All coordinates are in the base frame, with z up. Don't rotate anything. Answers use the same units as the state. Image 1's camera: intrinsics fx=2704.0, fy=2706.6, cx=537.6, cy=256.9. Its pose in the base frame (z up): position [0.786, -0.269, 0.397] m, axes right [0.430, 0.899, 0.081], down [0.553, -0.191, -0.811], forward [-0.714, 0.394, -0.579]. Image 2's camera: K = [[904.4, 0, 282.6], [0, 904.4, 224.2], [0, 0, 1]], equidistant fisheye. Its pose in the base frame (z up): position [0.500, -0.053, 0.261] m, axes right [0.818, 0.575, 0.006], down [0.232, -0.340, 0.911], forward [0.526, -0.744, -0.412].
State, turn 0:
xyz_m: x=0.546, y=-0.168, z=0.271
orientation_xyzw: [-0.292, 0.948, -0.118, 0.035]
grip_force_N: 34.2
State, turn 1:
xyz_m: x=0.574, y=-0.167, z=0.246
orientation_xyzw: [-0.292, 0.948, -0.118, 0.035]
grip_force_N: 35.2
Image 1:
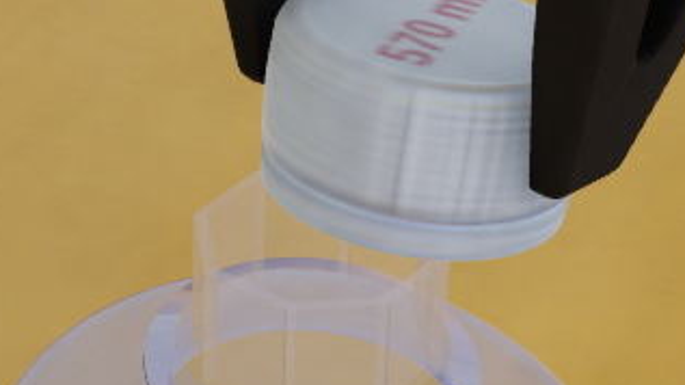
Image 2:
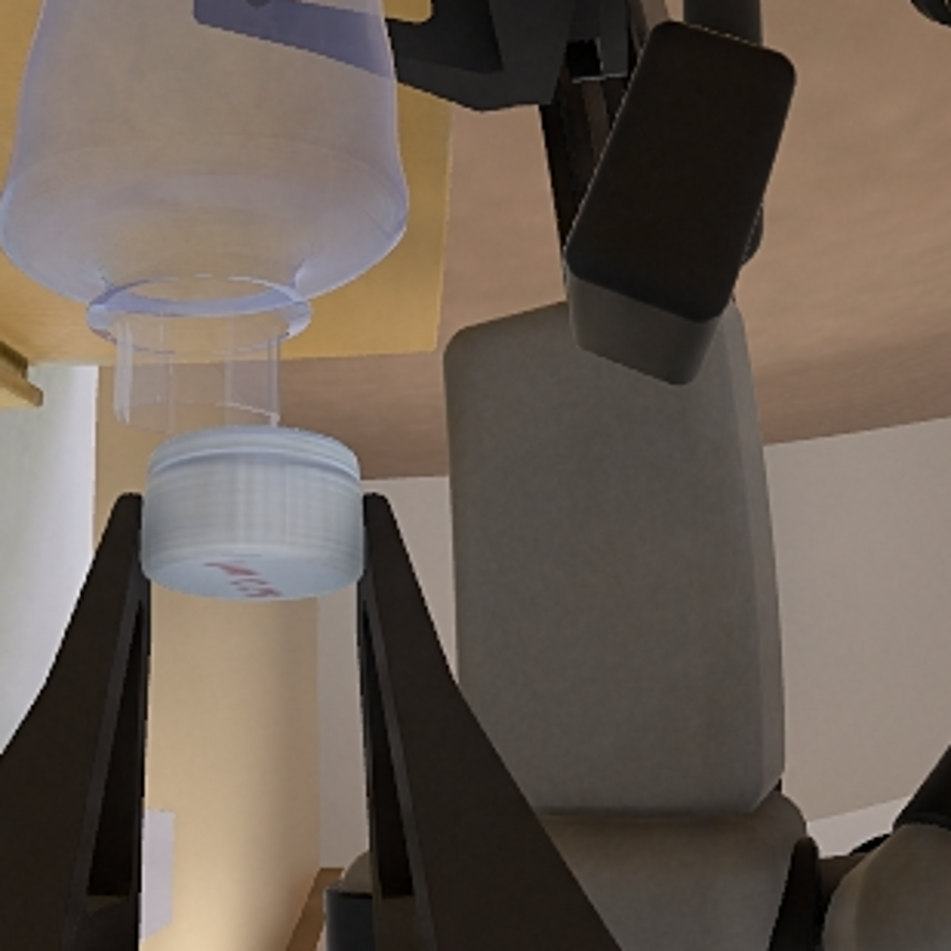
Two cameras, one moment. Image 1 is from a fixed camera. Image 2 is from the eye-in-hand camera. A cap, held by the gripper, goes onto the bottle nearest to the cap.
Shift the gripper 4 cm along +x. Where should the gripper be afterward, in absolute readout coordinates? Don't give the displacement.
x=0.614, y=-0.167, z=0.246
